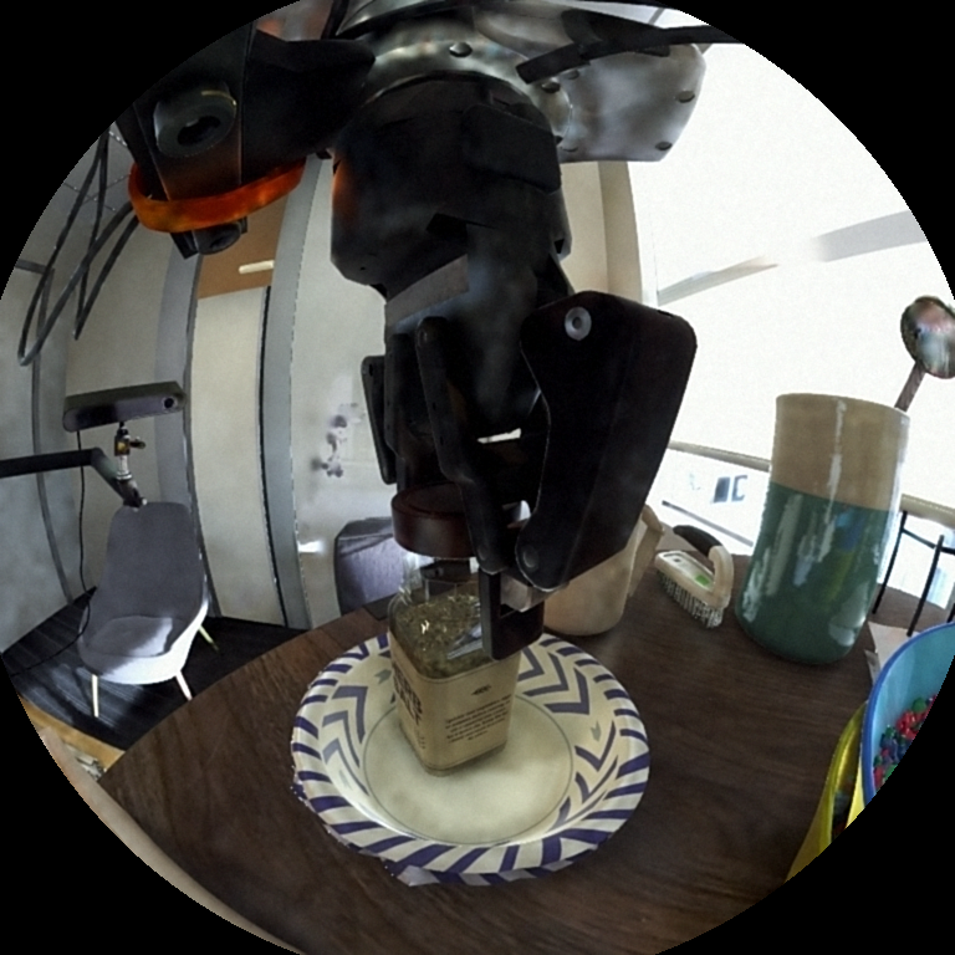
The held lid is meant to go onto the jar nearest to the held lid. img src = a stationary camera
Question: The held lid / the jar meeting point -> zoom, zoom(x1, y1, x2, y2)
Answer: zoom(350, 450, 540, 640)
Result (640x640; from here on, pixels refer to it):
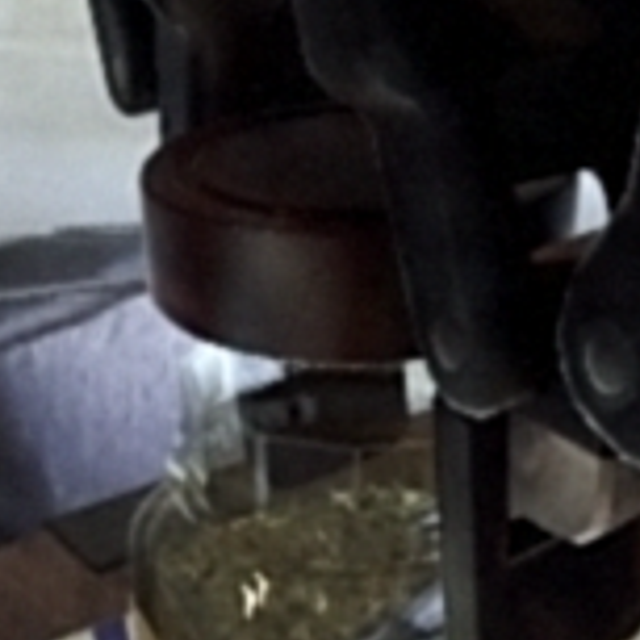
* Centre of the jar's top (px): (355, 368)
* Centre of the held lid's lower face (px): (361, 270)
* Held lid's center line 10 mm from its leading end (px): (358, 176)
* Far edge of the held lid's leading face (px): (362, 198)
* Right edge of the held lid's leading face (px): (573, 263)
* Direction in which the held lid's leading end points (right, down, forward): [0.01, 0.97, 0.25]
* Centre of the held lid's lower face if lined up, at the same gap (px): (356, 264)
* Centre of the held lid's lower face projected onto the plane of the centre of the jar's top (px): (359, 376)
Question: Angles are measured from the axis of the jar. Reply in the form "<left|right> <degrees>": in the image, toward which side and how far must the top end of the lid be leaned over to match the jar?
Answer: right 3
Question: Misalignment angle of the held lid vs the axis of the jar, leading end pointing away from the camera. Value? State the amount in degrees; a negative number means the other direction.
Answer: 3
